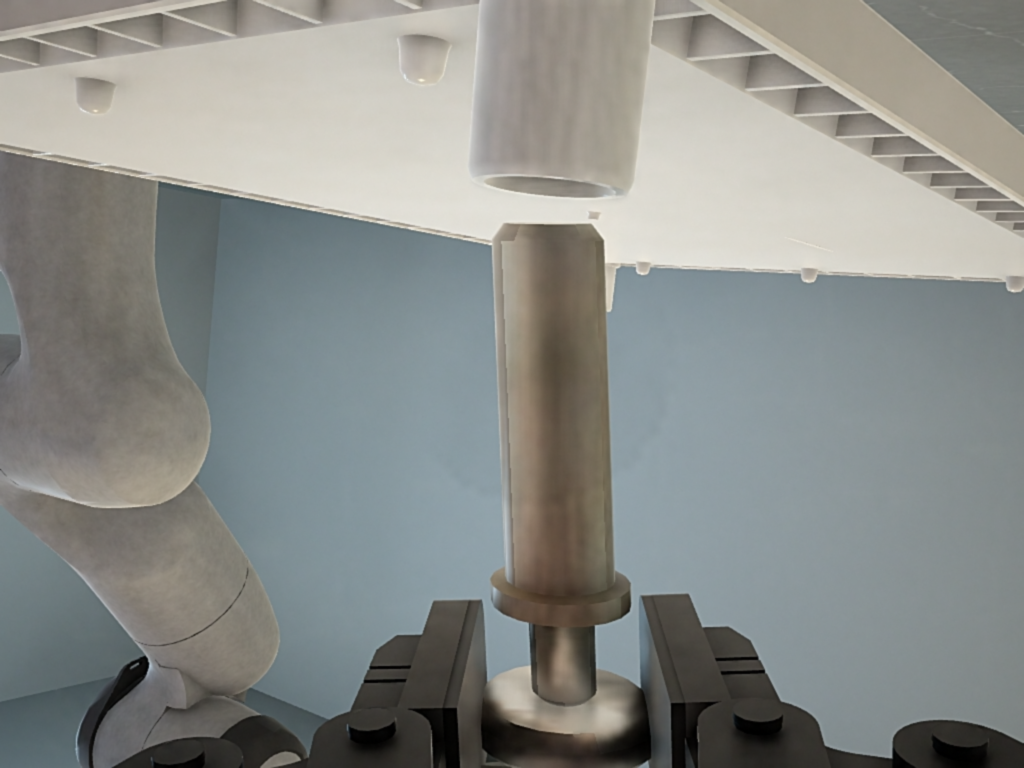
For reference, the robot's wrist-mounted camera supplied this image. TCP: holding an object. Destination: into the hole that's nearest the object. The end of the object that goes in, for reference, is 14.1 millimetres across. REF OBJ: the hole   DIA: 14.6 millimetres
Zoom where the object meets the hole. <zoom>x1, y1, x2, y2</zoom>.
<zoom>430, 50, 930, 550</zoom>
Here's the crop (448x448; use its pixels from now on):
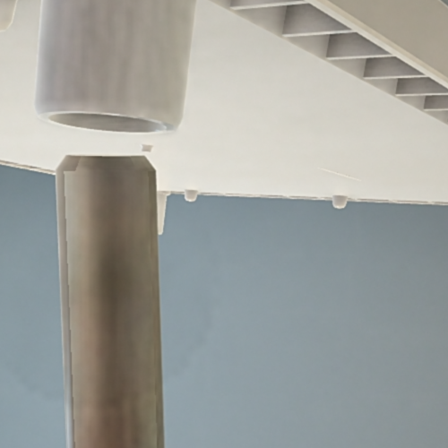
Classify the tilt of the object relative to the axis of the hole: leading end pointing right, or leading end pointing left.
Left
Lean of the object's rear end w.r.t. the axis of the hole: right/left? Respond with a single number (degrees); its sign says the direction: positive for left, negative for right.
-6
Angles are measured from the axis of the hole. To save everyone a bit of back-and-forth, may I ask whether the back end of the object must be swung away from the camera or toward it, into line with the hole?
Toward
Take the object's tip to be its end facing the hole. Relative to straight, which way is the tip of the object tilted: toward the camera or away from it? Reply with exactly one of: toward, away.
toward
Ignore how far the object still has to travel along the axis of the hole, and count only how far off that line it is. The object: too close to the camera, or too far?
Too far
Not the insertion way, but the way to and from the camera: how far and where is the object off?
2 mm too far from the camera
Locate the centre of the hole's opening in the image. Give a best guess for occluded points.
(107, 123)
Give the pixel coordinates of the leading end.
(104, 152)
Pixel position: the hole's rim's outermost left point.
(50, 118)
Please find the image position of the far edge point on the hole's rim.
(106, 130)
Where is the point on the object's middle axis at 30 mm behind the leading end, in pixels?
(105, 362)
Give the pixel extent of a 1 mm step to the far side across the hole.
1.0
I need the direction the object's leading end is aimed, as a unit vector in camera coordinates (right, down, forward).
[-0.01, -0.97, -0.24]
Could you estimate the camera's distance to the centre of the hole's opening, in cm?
13.3 cm
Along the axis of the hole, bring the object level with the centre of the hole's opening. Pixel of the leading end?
(107, 125)
